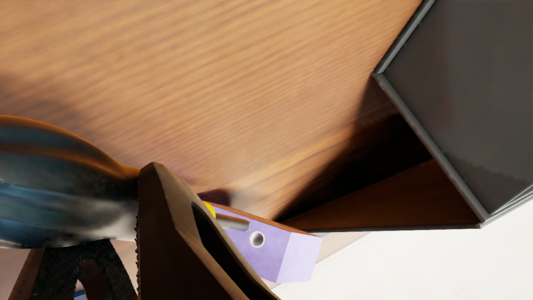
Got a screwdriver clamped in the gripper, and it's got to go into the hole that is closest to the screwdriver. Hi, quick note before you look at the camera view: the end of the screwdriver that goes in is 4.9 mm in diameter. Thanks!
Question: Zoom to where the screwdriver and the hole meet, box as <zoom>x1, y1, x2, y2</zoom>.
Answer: <zoom>190, 180, 310, 300</zoom>
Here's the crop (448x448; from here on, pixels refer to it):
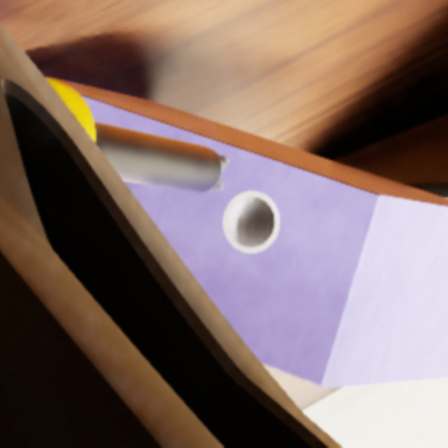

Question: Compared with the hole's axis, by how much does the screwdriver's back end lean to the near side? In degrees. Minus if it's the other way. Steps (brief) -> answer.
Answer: If it were straight, the screwdriver would be seen about 24° from end-on
It's seen about 19° from end-on
Its back end leans 24 - 19 = 5° to the near side, so its leading end points to the far side
Final answer: 5

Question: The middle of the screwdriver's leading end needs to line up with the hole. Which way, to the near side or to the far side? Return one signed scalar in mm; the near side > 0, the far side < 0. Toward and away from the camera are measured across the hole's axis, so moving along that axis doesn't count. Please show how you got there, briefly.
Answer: Leading end at (217, 172), hole at (251, 221)
Gap along the axis ≈ 20.7 mm
Pushed straight in, it lands at (288, 184)
Its miss has a component of 31.4 px to the near side
Scale that way ≈ 7.89 px/mm
Offset = 31.4 / 7.89 = 4.0 mm
Final answer: -4.0

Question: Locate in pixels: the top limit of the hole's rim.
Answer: (254, 196)

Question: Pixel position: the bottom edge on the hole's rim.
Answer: (247, 247)

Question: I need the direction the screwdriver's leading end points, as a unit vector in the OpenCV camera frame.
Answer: [0.29, 0.20, 0.94]

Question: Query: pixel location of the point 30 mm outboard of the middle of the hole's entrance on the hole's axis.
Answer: (140, 208)

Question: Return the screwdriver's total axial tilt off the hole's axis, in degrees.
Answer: 5 degrees
